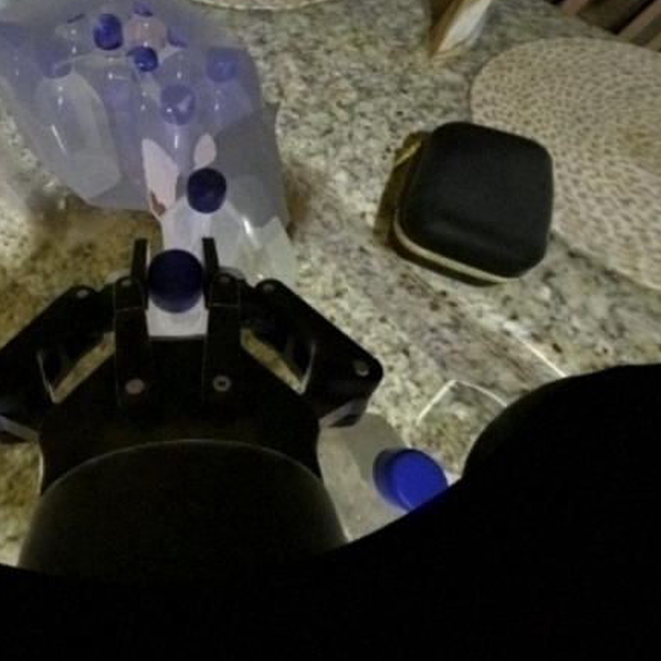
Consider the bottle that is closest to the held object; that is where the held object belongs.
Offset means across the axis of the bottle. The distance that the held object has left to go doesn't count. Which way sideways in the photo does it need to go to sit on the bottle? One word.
right

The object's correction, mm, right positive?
2.1 mm

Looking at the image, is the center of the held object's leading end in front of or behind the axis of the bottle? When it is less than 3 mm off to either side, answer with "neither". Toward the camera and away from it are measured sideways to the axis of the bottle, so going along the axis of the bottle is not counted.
neither

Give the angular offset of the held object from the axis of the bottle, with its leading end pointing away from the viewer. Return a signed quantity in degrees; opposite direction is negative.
-4.4

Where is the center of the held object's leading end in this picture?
(175,288)

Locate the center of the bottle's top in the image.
(179,303)

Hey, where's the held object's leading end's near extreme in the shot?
(176,314)

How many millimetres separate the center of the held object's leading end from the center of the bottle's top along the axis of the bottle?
Unclear from this far: about 8 to 30 mm. A closer look would settle it.

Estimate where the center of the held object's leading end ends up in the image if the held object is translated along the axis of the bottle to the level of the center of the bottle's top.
(176,303)
